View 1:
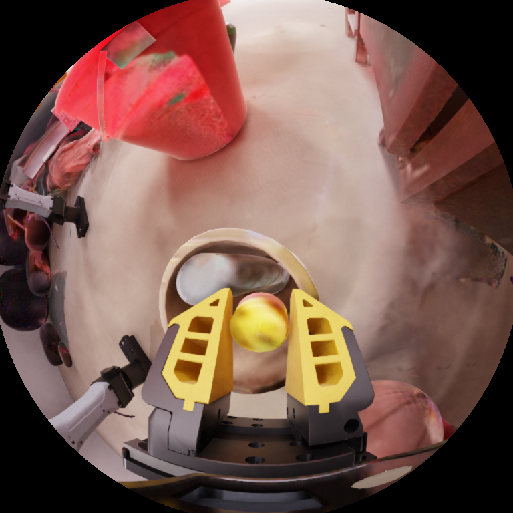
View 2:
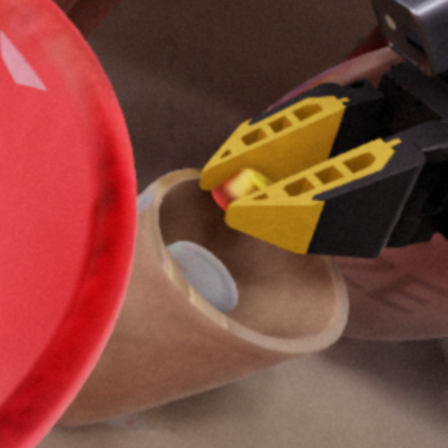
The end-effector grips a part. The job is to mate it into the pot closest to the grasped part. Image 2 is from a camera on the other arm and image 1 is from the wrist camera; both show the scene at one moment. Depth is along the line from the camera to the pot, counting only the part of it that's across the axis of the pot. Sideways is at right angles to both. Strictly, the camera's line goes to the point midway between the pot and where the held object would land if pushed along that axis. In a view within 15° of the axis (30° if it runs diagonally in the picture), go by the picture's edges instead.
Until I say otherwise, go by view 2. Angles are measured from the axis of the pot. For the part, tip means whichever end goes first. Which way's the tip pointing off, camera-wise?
Toward the camera.
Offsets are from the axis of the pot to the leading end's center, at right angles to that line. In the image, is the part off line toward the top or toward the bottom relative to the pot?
Toward the top
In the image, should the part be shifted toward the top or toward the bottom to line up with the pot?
Toward the bottom
